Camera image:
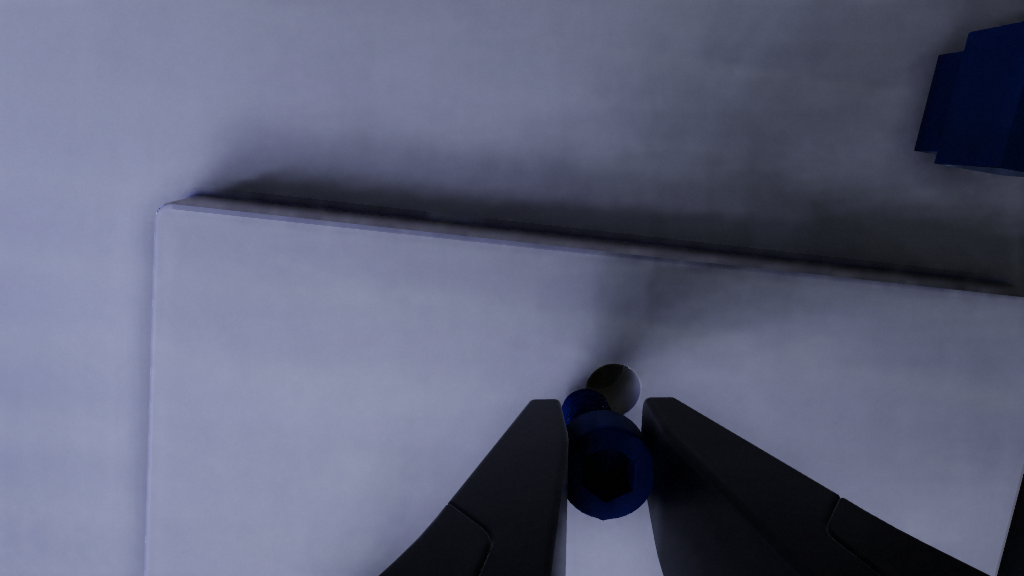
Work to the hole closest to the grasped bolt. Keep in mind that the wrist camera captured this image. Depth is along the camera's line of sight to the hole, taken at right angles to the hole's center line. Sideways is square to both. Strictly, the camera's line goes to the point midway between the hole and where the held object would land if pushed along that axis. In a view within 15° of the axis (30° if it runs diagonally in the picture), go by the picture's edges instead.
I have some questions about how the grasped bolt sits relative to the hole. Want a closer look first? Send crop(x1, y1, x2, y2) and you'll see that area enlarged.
crop(490, 340, 700, 550)
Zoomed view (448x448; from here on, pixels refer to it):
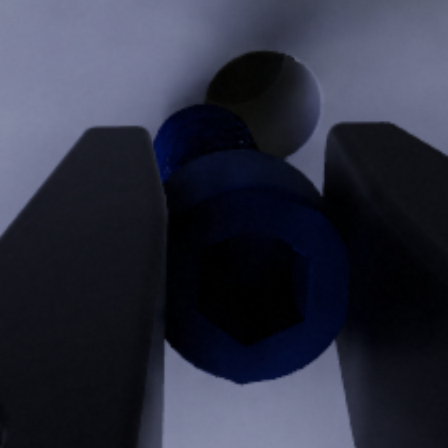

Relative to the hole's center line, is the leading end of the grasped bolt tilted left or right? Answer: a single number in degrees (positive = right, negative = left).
0

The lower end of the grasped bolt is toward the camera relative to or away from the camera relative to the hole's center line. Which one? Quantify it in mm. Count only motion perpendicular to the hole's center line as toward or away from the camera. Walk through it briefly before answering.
Leading end at [202, 152], hole at [262, 107]
Gap along the axis ≈ 0.6 mm
Pushed straight in, it lands at [200, 149]
Its miss has a component of 10.5 px away from the camera
Scale that way ≈ 12.09 px/mm
Offset = 10.5 / 12.09 = 0.9 mm
So: 0.9 mm away

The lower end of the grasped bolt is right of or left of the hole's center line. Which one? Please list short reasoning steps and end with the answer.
Leading end at [202, 152], hole at [262, 107]
Gap along the axis ≈ 0.6 mm
Pushed straight in, it lands at [200, 149]
Its miss has a component of 74.2 px left
Scale that way ≈ 12.84 px/mm
Offset = 74.2 / 12.84 = 5.8 mm
So: left

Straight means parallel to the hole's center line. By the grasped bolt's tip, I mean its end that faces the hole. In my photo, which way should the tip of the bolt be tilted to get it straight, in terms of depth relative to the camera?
Toward the camera

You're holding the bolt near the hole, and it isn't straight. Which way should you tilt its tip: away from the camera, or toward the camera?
toward
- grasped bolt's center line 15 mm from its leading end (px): [225, 214]
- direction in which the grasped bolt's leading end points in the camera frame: [-0.01, -0.12, 0.99]
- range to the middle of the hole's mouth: 13.0 cm
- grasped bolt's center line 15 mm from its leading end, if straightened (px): [235, 230]
